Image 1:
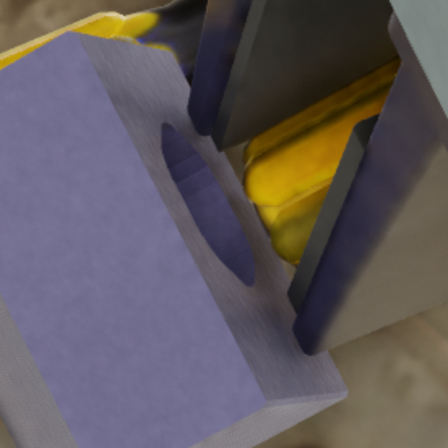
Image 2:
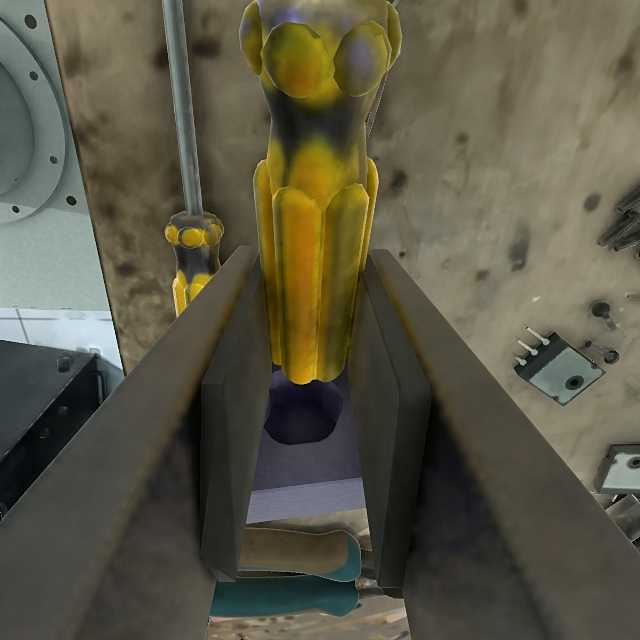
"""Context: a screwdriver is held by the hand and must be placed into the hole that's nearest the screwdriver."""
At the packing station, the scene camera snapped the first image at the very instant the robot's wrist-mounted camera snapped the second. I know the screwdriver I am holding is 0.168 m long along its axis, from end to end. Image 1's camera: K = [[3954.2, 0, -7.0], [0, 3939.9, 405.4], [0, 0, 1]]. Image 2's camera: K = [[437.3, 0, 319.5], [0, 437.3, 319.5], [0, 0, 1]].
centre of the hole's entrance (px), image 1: (208, 204)
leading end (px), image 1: (269, 224)
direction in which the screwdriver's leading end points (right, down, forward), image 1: [-0.84, 0.46, 0.29]
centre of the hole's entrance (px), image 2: (299, 403)
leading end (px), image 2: (310, 357)
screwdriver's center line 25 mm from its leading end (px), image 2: (312, 281)
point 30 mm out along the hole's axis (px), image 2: (297, 315)
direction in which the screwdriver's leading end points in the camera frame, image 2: [-0.04, 0.64, 0.77]
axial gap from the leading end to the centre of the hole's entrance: 2.8 mm
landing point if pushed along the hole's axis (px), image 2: (310, 363)
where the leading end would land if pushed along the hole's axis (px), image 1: (247, 236)
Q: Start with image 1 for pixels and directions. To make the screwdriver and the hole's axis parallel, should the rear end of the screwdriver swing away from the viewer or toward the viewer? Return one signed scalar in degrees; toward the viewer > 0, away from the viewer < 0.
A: 0
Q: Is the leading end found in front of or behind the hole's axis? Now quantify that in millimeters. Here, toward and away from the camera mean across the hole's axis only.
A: 9.5 mm behind
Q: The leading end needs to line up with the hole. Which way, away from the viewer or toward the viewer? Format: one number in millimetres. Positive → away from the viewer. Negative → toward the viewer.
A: -9.5
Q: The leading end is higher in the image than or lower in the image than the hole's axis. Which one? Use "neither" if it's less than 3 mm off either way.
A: lower
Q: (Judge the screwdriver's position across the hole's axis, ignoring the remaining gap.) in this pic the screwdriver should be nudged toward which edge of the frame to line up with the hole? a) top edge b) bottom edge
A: a
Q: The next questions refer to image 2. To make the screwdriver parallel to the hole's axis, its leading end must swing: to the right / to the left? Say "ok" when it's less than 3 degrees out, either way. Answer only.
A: ok
